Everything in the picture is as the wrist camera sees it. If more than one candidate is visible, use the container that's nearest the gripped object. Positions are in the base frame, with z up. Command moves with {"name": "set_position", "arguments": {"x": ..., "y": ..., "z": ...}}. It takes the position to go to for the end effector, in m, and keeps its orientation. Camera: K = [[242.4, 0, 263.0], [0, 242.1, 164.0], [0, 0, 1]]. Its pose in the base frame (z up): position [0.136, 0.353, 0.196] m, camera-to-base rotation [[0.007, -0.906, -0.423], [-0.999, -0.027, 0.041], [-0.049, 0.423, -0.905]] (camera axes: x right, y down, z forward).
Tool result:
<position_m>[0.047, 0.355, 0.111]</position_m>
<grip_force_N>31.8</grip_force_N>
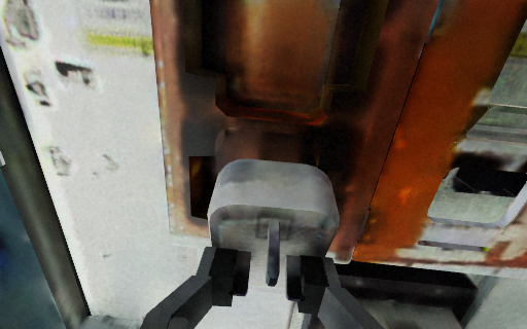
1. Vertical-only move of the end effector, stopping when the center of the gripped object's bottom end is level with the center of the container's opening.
{"name": "set_position", "arguments": {"x": 0.047, "y": 0.355, "z": 0.096}}
